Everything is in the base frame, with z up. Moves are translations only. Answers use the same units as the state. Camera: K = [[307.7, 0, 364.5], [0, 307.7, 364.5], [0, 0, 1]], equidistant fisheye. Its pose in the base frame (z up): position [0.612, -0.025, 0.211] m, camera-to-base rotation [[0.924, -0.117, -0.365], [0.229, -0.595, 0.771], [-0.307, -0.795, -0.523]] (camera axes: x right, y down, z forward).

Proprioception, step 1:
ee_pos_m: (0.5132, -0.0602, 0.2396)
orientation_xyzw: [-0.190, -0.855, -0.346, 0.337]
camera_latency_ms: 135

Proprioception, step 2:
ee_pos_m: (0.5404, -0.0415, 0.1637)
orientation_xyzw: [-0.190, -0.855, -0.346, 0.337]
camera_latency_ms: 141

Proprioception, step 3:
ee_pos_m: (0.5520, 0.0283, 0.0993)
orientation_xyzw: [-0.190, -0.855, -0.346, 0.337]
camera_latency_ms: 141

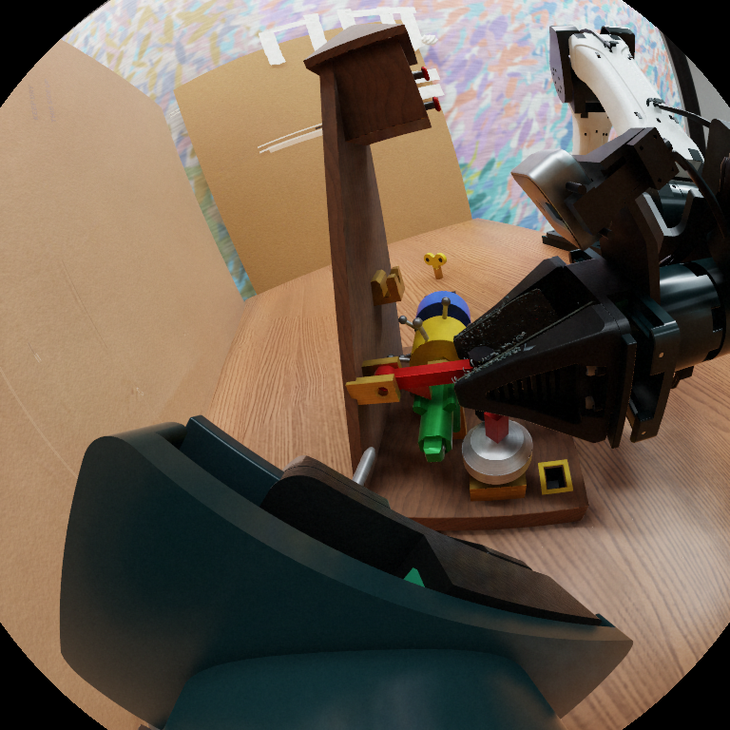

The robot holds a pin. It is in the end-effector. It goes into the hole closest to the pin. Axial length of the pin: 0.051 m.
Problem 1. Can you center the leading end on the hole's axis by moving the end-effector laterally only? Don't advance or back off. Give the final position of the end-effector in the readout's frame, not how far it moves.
(0.5530, 0.0283, 0.1070)
